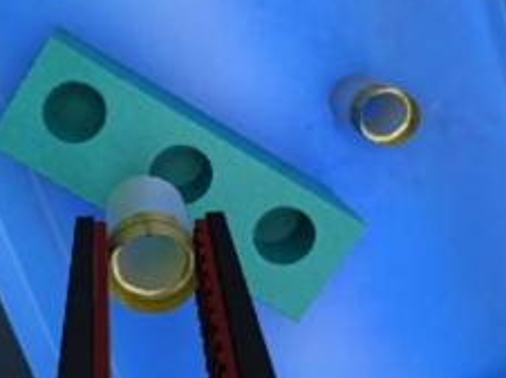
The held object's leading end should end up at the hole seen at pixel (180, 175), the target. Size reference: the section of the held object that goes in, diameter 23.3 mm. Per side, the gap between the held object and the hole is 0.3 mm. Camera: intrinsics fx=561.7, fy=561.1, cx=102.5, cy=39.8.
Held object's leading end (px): (145, 210)
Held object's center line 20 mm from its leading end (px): (150, 250)
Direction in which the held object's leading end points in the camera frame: [0.01, -0.24, 0.97]
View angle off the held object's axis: 31 deg
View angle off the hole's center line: 23 deg
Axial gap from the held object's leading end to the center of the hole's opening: 42.7 mm
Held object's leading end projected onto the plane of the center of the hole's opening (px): (136, 160)
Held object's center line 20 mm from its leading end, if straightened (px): (150, 242)

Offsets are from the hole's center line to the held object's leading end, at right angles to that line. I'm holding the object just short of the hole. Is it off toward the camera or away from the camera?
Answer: It's off toward the camera.

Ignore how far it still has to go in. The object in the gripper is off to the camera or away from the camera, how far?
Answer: To the camera, 9.8 mm.
